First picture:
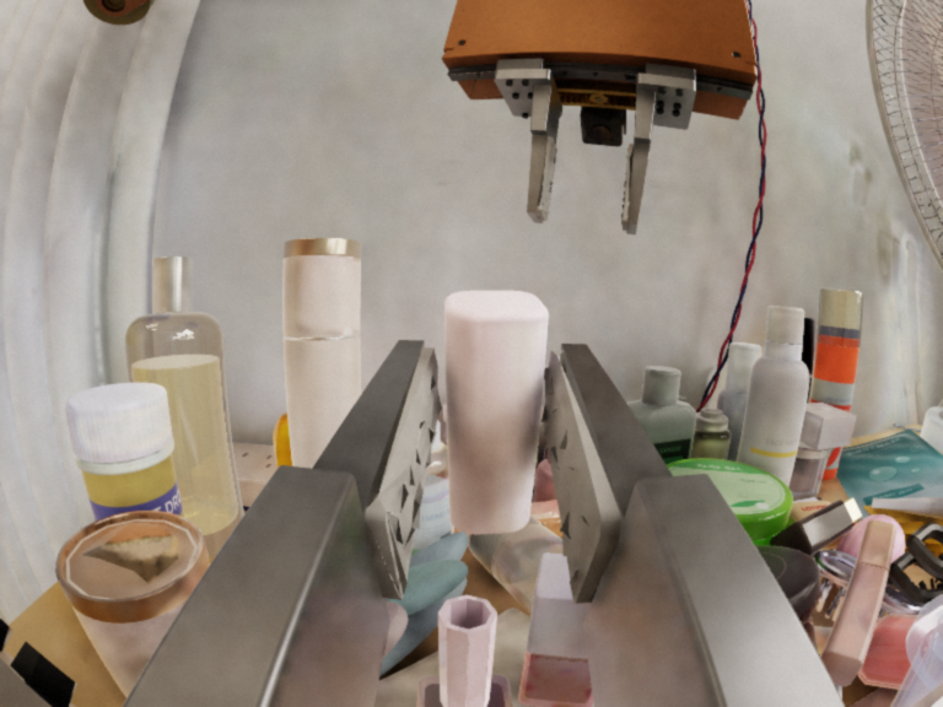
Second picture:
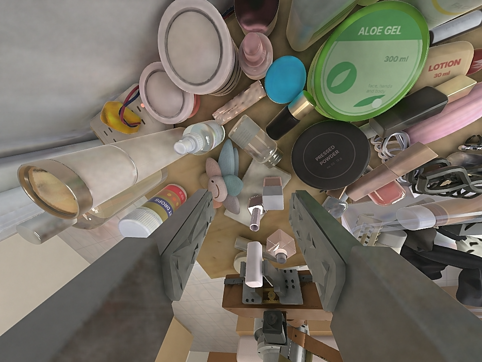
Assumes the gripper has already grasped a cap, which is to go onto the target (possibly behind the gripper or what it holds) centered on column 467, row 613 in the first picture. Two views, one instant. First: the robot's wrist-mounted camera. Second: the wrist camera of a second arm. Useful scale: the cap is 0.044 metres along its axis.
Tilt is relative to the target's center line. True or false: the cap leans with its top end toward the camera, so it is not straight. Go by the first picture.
True
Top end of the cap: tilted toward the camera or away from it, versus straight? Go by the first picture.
Toward
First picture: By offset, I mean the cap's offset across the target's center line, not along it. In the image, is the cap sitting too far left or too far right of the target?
Right
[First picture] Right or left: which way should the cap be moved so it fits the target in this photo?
left
